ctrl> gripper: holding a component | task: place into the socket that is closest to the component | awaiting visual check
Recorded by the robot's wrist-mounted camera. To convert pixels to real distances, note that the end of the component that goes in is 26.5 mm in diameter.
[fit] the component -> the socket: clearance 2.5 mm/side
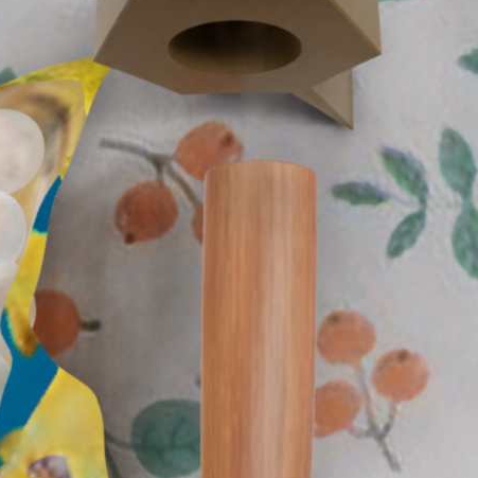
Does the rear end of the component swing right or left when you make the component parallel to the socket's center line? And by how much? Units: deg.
0.4° right
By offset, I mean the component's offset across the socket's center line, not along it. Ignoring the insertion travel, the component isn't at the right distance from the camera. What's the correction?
Bring it closer to the camera.
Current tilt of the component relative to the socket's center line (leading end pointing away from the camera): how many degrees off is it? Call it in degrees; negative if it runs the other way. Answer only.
+1.9
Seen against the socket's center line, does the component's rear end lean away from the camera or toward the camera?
toward
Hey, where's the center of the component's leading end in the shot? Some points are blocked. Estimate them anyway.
[261, 175]
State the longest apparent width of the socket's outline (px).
134
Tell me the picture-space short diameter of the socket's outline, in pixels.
54
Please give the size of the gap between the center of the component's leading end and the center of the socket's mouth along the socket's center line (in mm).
32.9
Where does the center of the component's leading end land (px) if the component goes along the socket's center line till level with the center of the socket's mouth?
[260, 54]
